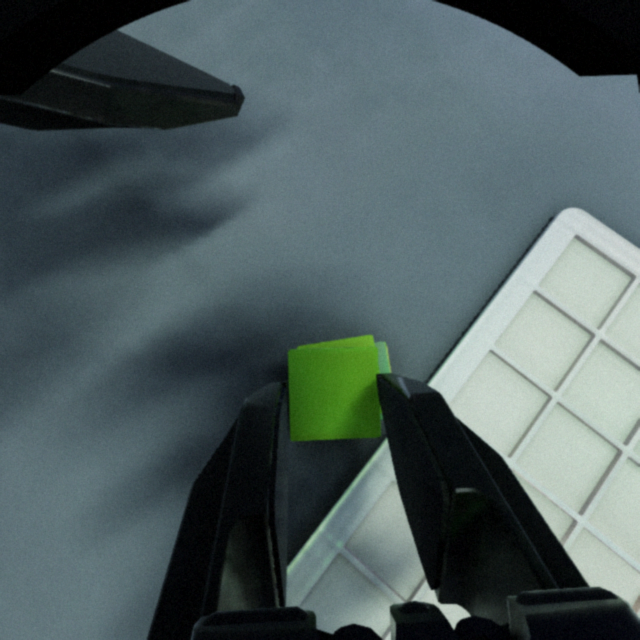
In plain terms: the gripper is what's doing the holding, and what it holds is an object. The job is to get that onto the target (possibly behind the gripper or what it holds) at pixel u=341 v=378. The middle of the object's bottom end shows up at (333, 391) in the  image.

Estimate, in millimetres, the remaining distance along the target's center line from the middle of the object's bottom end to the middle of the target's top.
Unclear when looking along the axis: probably 9 to 23 mm. A side view would help.

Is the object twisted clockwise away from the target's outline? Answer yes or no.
Yes

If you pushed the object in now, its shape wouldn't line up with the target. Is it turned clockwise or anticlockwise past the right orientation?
It's turned clockwise past it.

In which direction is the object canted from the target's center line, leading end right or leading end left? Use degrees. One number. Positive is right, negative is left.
-3

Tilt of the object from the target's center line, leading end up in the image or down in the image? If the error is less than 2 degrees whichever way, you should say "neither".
Up

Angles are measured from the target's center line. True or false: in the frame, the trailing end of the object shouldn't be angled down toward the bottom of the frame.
True

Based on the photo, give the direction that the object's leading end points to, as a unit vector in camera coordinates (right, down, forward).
[-0.04, 0.03, 1.00]

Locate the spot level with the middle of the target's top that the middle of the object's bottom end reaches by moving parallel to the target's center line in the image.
(332, 391)

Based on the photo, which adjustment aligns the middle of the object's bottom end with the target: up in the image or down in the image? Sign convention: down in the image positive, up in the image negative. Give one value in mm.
-4.3

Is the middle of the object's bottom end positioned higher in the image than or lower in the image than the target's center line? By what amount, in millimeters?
4.3 mm lower
